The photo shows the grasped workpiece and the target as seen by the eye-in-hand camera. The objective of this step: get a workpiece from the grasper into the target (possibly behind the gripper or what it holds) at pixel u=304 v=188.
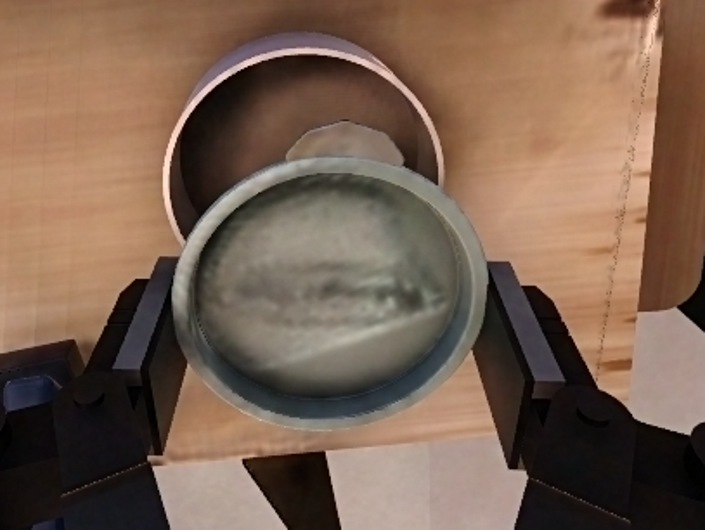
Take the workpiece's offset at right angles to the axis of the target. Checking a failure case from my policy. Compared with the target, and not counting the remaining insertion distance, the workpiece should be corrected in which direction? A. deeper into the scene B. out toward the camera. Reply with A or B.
B
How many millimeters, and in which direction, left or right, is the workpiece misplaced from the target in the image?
1.3 mm, right
